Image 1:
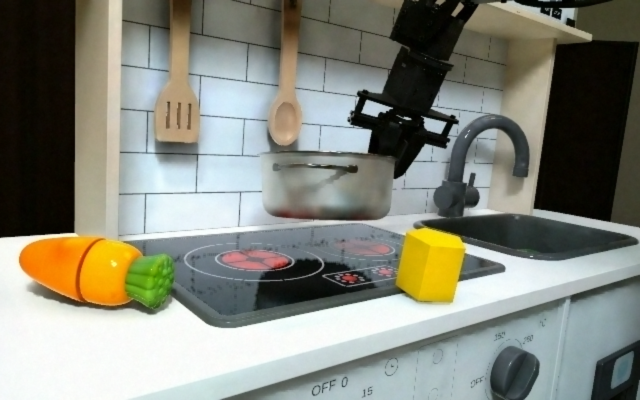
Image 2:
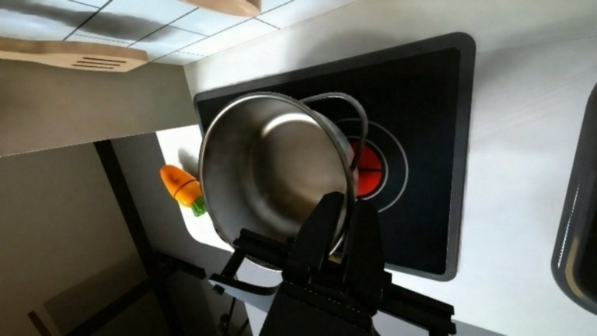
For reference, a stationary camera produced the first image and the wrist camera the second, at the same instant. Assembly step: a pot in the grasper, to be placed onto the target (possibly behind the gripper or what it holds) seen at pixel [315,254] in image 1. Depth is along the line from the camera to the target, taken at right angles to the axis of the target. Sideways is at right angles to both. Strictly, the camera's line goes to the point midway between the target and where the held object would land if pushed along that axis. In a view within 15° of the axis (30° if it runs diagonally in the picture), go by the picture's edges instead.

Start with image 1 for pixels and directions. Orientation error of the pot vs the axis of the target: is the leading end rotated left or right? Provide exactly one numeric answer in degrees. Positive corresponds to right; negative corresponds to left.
+3
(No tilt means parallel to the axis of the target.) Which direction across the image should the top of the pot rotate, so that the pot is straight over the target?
Right
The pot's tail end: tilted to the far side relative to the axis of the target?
Yes
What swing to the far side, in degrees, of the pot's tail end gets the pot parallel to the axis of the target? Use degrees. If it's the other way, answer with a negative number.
-8
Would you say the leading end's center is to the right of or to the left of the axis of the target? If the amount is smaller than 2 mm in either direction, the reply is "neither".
Right
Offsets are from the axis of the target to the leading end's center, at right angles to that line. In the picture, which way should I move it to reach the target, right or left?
left
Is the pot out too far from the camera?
Yes
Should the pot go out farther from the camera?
No
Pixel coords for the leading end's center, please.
[326, 217]
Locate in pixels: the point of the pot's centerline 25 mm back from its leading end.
[326, 188]
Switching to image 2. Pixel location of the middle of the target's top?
[298, 172]
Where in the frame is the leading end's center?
[297, 172]
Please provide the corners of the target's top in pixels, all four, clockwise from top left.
[195, 101], [461, 45], [445, 276], [228, 227]
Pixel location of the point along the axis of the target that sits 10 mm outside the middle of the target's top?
[293, 176]
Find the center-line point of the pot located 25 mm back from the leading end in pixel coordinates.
[282, 178]
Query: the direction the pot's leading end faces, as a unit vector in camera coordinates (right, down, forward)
[0.45, -0.18, 0.88]
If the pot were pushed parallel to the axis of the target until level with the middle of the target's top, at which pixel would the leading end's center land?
[311, 163]
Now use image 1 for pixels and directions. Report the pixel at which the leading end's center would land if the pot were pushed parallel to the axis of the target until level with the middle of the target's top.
[323, 249]
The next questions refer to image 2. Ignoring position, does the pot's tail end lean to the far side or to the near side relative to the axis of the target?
Near side
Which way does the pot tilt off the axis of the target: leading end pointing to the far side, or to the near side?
Far side
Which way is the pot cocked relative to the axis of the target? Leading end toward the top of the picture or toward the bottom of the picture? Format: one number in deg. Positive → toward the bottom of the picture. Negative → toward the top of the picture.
+5
